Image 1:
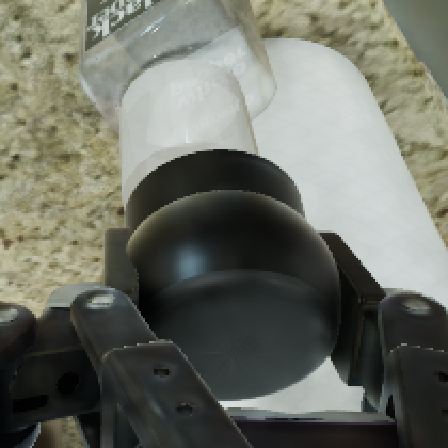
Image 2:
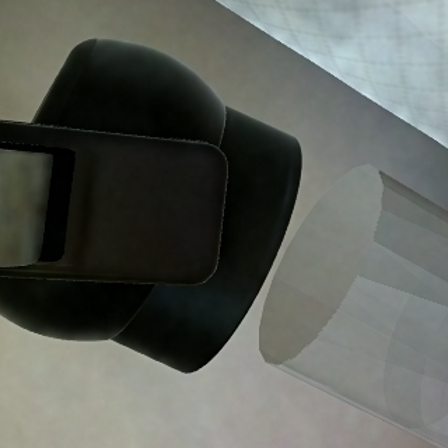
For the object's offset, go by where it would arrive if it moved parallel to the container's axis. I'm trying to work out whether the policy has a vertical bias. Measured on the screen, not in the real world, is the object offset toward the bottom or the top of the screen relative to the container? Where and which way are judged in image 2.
Bottom

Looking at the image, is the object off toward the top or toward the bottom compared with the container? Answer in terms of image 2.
It's off toward the bottom of the image.

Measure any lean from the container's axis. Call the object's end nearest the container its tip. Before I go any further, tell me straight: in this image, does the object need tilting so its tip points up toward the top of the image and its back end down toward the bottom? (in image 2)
No

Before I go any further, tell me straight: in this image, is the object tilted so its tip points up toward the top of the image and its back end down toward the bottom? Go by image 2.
Yes

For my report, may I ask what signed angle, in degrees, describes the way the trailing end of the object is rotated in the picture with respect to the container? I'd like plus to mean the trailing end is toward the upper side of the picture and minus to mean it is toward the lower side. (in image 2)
-3°

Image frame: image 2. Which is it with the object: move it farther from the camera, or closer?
Move it closer to the camera, 3 mm.
